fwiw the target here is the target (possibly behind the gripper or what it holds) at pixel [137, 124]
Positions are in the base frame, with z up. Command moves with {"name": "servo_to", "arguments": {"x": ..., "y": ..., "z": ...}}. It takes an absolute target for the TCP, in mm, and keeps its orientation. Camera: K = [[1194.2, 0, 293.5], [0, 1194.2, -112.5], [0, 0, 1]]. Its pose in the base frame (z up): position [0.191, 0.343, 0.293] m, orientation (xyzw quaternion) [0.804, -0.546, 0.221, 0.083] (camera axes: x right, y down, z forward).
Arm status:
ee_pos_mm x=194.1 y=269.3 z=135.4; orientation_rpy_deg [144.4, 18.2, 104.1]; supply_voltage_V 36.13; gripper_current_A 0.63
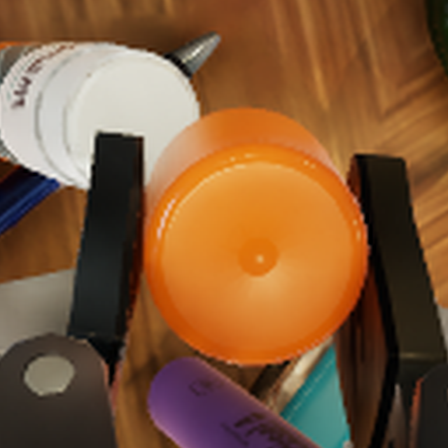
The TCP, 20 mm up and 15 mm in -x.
{"name": "servo_to", "arguments": {"x": 179.1, "y": 269.3, "z": 155.4}}
